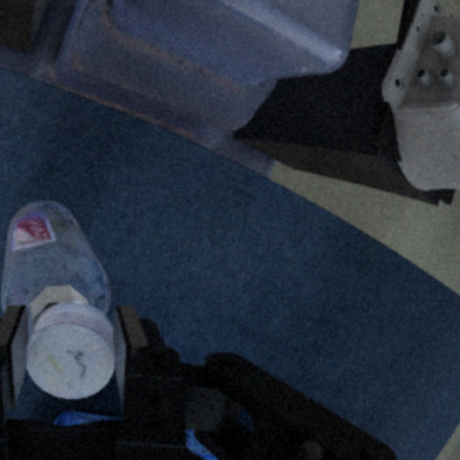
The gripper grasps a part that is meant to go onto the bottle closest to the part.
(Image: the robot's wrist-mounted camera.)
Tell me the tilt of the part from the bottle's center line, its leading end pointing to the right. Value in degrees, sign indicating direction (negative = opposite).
12

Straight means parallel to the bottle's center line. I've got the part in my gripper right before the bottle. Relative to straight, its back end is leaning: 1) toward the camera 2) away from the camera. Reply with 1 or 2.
1

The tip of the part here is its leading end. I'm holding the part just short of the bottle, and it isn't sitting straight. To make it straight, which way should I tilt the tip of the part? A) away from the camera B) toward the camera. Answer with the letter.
B

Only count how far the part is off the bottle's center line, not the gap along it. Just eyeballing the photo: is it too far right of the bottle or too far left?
It's too far right.

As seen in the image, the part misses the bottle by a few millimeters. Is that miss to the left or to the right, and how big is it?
To the right, 4.2 mm

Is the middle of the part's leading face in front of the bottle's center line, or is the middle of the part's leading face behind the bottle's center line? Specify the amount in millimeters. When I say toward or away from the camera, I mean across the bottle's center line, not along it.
Behind, 1.6 mm

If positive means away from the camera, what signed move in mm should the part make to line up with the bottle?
-1.6 mm
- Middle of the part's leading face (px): (74, 337)
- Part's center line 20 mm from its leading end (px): (69, 361)
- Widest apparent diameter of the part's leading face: 80 px
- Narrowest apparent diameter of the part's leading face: 71 px
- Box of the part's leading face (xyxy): [34, 300, 114, 371]
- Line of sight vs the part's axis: 28°
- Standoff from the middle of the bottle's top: 5.5 mm
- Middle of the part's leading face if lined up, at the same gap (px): (63, 336)
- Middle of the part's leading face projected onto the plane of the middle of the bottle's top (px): (72, 331)
